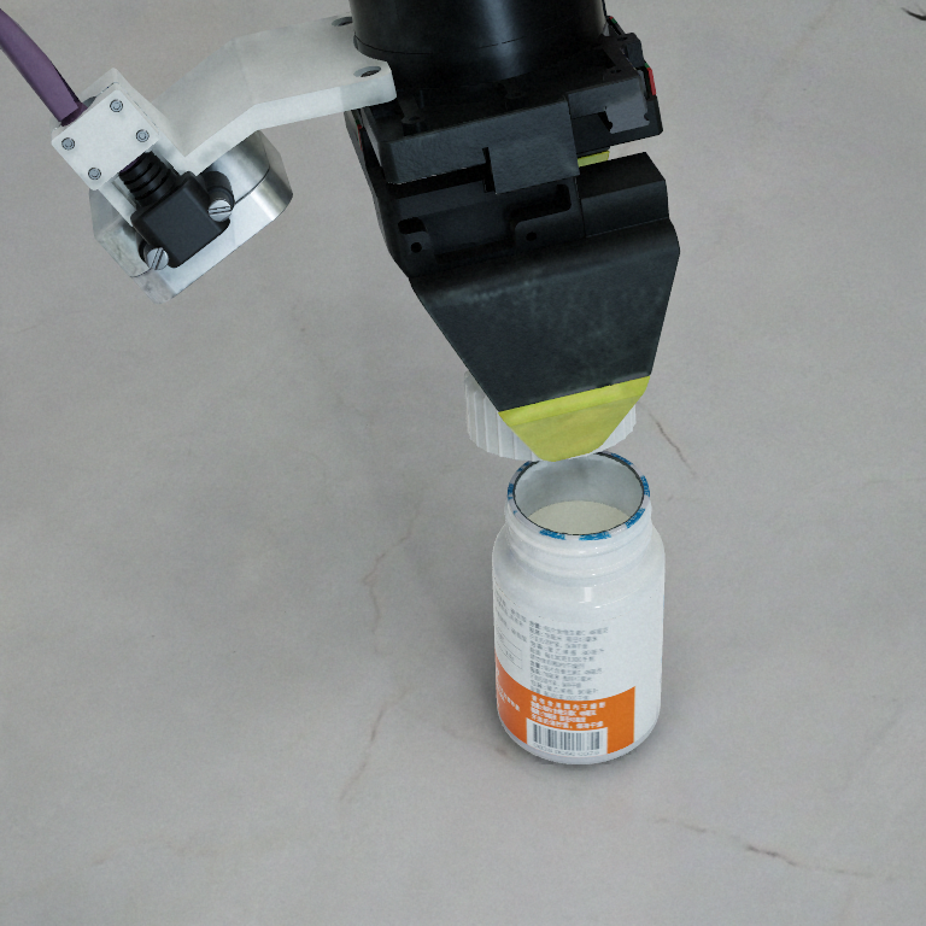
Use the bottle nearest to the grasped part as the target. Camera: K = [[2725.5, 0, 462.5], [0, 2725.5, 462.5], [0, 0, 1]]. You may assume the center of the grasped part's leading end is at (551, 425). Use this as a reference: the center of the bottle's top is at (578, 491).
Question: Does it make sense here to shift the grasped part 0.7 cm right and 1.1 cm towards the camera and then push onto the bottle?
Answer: No. Tilt the grasped part's top 3° right and 14° towards the camera, pivoting on its lower end. Then make that move, and push it straight on.
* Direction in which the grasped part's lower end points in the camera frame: [0.08, 0.90, 0.43]
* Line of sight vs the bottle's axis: 49°
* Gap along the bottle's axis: 1.2 cm
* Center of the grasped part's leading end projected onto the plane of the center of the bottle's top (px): (551, 462)
